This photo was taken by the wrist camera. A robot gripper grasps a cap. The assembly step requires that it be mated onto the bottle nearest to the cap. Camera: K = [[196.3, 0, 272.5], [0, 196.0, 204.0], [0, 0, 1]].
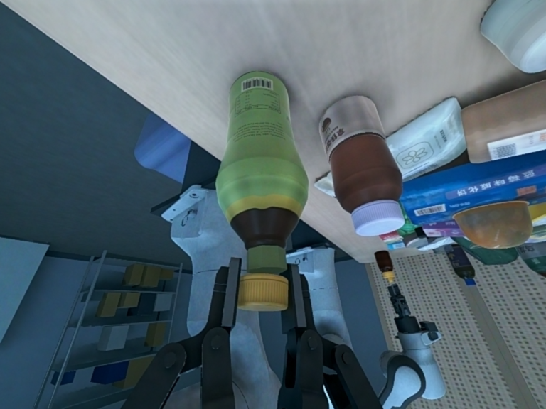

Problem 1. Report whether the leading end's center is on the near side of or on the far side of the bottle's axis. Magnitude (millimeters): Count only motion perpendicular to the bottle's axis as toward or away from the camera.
Unclear from this view: somewhere between 3.0 mm to the near side and 12.0 mm to the far side. A closer look or another angle would help.

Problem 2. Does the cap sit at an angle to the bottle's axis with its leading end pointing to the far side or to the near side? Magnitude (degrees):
5° to the far side

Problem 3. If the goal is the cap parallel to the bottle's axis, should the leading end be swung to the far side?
No

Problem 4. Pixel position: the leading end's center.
[262, 279]

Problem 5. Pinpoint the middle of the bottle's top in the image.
[266, 271]

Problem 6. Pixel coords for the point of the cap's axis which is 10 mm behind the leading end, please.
[262, 296]

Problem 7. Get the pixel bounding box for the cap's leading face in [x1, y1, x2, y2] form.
[237, 272, 288, 285]

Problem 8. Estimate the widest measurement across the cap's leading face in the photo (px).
50

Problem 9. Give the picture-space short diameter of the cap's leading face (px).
12

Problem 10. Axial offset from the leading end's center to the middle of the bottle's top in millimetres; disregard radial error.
5.1 mm

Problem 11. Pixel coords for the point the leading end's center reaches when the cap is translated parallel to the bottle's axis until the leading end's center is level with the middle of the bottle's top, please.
[262, 271]

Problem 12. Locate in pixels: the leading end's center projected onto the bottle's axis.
[266, 279]
